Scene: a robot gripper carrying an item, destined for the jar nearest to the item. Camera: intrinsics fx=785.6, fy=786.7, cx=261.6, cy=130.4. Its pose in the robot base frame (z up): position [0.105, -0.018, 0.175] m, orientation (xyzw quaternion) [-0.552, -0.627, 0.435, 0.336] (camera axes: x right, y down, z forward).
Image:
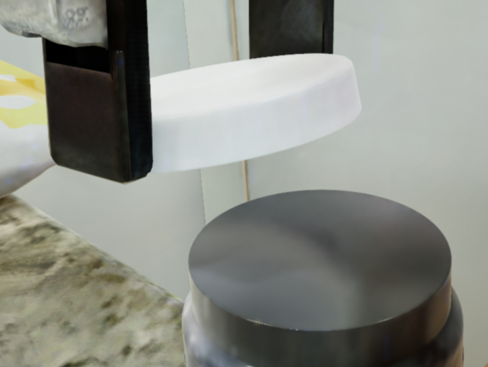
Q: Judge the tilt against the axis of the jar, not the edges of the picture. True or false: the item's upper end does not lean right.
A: true

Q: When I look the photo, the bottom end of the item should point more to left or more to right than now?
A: left

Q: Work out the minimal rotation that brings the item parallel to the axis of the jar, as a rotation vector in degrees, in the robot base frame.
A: [-8, 10, 0]

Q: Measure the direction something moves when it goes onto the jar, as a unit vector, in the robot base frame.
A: [0.00, 0.00, -1.00]

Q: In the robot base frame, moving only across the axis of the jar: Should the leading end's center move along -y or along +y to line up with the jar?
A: +y

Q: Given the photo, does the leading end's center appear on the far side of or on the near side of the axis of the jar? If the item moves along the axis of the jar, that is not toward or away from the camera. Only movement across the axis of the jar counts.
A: Far side

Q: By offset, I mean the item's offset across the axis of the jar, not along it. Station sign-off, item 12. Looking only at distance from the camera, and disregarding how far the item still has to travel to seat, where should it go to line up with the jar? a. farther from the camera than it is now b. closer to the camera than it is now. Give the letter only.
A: b

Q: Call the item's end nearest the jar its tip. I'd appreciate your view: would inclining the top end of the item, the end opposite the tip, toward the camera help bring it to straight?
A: Yes
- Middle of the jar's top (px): (317, 248)
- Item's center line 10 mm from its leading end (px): (210, 88)
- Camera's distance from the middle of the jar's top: 17.8 cm
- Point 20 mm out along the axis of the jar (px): (314, 167)
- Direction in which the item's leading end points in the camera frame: [0.17, 0.96, 0.21]
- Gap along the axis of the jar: 23.3 mm
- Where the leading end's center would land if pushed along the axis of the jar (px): (226, 219)
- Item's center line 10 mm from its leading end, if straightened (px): (215, 90)
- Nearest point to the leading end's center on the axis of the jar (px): (314, 153)
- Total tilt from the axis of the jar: 13.0°
